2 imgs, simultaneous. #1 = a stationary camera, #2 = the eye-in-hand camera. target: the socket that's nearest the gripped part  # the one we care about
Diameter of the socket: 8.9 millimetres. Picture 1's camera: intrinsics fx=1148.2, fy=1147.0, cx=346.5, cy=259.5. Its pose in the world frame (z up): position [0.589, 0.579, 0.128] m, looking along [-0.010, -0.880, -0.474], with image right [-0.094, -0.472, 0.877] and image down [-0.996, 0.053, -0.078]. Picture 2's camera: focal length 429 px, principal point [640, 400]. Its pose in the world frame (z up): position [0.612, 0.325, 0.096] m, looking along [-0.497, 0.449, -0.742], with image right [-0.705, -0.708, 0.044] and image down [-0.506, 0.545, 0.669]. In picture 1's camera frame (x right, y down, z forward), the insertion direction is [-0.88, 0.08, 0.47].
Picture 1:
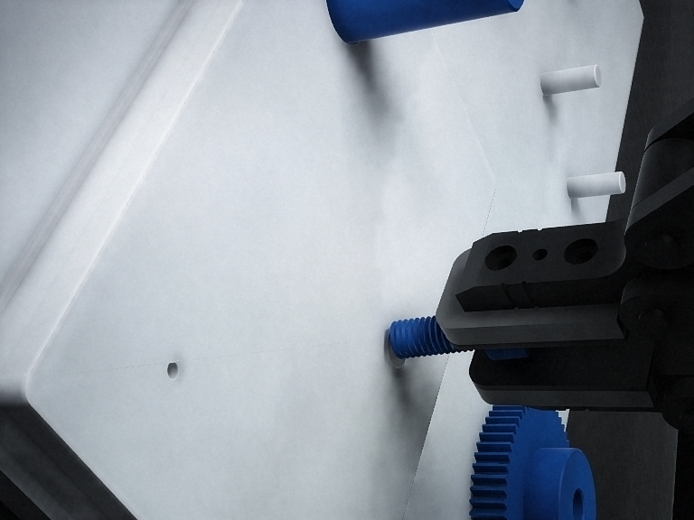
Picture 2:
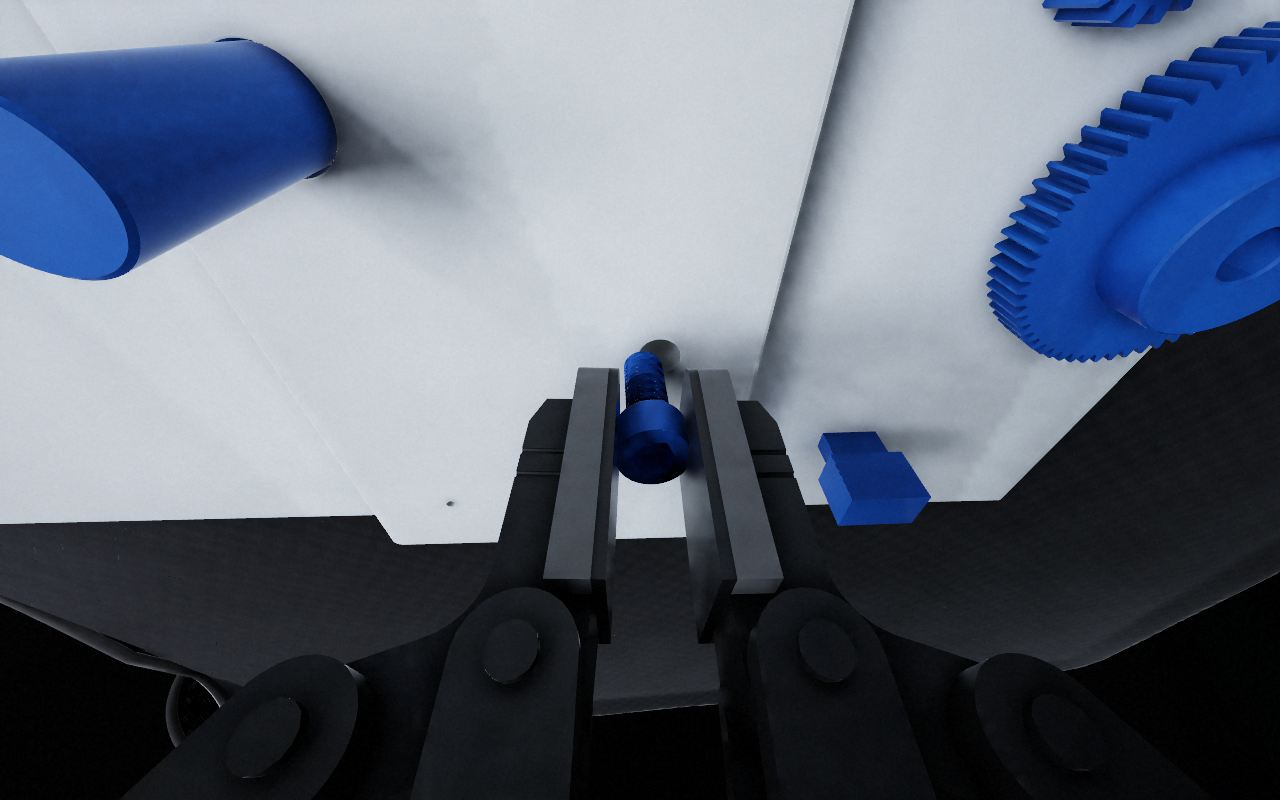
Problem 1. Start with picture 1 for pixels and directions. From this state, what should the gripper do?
Swing the gripped part's back end 3.5° toward the bottom of the picture and 3.8° toward the viewer, pivoting on its leading end. Move the gripped part 1.4 mm toward the bottom of the picture and 3.5 mm away from the viewer. Then push it straight in.
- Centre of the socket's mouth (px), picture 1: [398, 346]
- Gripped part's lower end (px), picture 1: [397, 339]
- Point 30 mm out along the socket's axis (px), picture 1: [531, 340]
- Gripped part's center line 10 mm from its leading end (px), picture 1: [441, 334]
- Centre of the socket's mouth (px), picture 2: [659, 357]
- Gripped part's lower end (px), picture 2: [643, 366]
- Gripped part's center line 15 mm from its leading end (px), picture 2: [647, 409]
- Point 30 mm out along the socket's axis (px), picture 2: [673, 464]
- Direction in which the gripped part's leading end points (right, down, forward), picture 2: [-0.06, -0.60, 0.80]
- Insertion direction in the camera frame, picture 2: [-0.04, -0.67, 0.74]
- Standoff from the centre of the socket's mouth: 1.7 mm
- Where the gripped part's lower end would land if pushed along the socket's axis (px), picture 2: [642, 362]
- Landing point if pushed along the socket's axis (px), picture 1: [390, 340]
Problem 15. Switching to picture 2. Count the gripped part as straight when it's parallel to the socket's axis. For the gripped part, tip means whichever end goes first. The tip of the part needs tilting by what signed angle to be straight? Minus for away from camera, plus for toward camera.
+5.0°
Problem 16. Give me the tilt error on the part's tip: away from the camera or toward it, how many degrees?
Away from the camera, 5.0°
